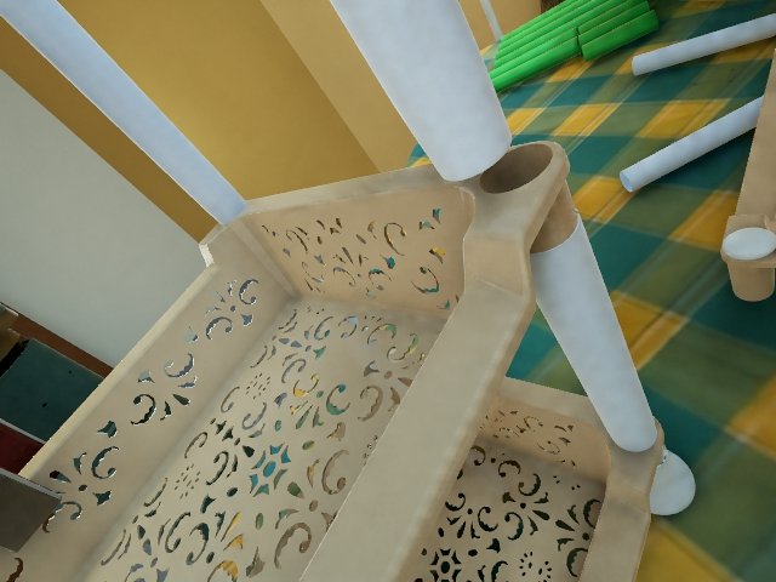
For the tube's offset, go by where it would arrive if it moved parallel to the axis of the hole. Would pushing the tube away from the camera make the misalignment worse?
No

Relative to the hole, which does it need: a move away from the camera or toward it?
away

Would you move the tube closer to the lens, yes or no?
No

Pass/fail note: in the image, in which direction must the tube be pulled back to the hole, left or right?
Right

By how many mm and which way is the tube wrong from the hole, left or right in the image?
6 mm left
